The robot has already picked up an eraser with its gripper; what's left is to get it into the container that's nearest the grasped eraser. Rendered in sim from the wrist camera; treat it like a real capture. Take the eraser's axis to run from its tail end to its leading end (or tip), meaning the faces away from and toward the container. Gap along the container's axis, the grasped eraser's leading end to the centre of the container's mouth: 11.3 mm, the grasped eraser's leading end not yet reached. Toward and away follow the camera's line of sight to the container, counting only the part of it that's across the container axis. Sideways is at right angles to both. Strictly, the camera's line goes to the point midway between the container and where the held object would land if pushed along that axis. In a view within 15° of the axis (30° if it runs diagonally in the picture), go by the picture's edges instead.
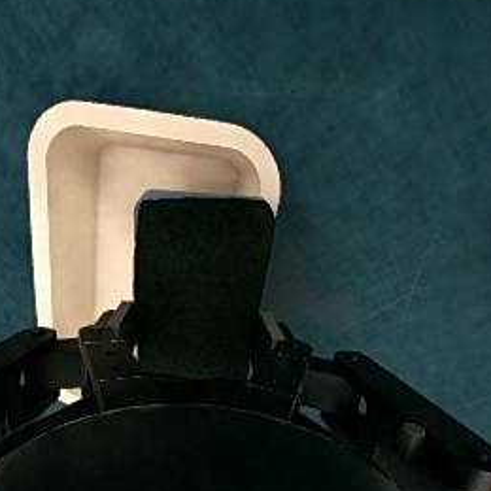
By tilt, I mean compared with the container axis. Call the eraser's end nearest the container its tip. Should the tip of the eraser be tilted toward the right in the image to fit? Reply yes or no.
yes
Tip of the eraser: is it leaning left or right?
Left.
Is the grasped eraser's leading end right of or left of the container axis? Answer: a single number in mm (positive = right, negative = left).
27.4
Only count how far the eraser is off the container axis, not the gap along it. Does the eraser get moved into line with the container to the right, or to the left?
left
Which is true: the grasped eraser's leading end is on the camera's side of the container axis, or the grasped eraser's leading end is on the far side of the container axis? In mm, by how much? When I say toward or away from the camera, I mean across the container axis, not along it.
Camera's side, 17.6 mm
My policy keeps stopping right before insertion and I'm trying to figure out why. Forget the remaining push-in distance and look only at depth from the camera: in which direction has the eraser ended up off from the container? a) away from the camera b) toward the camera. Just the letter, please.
b
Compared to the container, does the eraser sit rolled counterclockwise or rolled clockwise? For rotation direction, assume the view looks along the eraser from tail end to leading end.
Counterclockwise
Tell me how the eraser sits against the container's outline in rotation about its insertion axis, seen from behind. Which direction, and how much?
Counterclockwise, 4.4 degrees
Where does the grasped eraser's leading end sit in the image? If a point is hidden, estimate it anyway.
(195, 304)
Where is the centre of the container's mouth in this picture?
(138, 298)
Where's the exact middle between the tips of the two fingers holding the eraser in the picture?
(194, 328)
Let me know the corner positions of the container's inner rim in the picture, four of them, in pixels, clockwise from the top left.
(43, 114), (269, 154), (205, 425), (54, 390)
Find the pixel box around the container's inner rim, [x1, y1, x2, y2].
[43, 114, 269, 425]
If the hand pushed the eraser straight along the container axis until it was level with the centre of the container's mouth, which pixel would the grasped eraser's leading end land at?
(199, 295)
